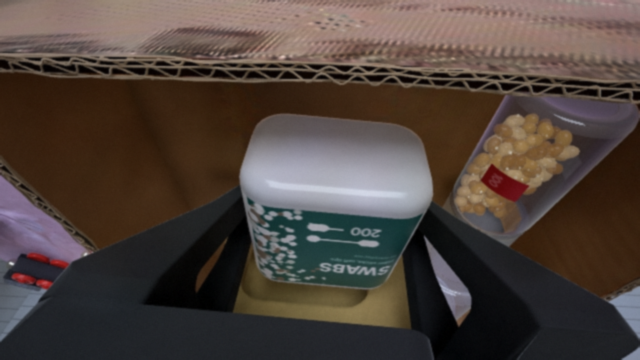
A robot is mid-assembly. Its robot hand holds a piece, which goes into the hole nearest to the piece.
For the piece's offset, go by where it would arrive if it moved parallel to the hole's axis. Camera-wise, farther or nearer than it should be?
Farther
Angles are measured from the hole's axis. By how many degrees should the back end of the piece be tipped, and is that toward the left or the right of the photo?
3.4°, toward the left.
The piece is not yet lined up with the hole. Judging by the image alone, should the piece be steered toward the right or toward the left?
Toward the left
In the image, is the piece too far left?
No
